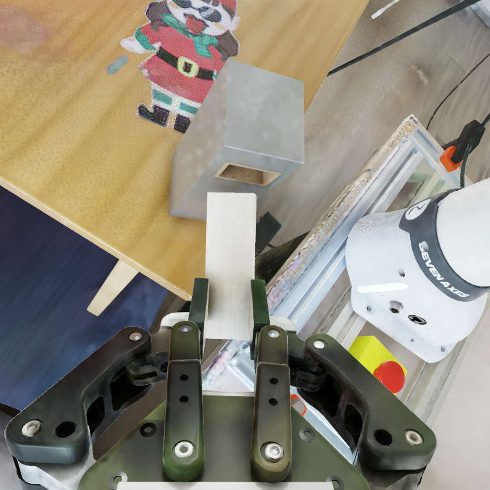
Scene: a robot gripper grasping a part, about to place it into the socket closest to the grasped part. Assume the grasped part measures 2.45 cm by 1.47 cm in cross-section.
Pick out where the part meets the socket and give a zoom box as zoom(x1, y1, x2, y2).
zoom(100, 120, 360, 380)
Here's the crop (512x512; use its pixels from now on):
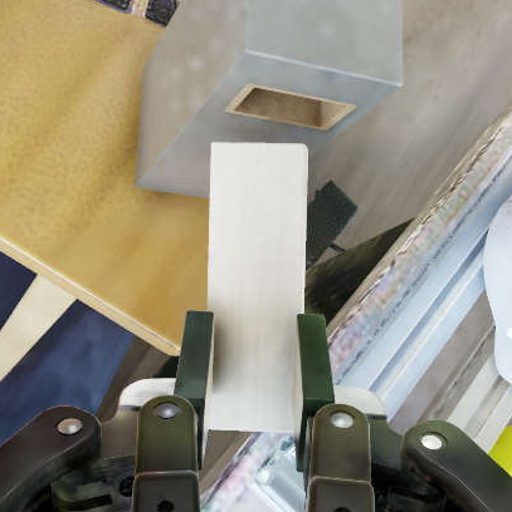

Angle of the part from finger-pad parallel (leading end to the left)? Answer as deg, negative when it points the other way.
2

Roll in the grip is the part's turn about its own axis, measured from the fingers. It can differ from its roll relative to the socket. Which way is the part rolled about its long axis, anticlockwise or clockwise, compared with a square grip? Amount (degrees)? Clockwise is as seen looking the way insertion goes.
8° anticlockwise

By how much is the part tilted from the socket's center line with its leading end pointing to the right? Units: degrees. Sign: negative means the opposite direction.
0

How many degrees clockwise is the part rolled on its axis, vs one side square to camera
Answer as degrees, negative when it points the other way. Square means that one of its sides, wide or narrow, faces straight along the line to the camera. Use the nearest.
-6

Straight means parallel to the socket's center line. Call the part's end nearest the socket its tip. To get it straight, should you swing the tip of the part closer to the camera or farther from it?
farther

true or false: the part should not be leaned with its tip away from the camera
false

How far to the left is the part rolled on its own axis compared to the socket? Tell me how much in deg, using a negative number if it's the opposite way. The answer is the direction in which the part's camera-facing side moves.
27

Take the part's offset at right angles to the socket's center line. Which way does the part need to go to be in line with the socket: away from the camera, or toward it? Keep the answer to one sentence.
It needs to go toward the camera.

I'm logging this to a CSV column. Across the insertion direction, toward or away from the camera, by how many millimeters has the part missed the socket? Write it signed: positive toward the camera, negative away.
-7.7

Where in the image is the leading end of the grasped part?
(261,145)

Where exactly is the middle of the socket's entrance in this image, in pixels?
(289,108)

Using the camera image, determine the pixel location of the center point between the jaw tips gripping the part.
(253,344)

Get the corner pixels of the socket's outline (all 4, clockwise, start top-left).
(254,87), (347,106), (321,127), (233,110)

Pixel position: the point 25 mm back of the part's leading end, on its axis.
(258,239)

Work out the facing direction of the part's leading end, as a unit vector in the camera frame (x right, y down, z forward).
[0.03, -1.00, -0.03]

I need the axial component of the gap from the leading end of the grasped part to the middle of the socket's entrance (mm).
7.4

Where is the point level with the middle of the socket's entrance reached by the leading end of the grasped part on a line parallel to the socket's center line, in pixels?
(261,119)
